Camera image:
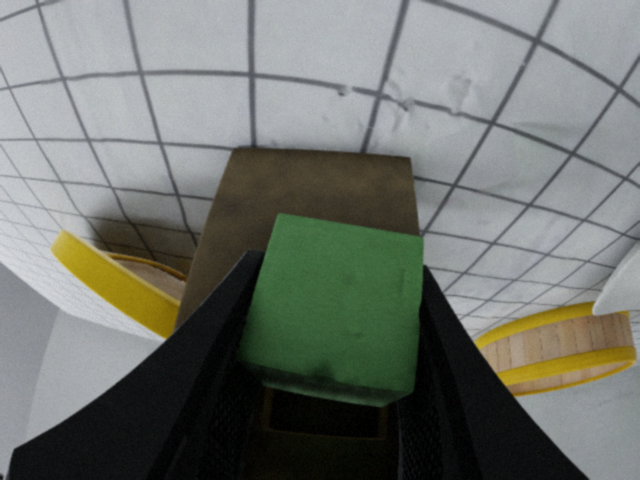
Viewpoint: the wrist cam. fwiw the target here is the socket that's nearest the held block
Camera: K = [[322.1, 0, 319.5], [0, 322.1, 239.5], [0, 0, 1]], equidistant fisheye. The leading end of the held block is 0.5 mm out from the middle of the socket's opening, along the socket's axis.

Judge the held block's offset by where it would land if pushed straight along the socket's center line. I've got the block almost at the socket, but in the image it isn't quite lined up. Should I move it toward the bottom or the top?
bottom
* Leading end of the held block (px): (333, 339)
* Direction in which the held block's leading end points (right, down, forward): [0.00, 0.56, 0.83]
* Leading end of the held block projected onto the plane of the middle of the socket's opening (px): (333, 340)
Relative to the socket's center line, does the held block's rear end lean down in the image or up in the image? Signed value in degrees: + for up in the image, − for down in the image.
1.1
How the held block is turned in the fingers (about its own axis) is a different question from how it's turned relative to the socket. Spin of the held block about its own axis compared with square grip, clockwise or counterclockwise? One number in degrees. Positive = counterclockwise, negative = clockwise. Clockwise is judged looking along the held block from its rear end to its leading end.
-5.0
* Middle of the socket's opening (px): (328, 374)
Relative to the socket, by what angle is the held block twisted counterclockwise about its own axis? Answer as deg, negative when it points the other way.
-5.5
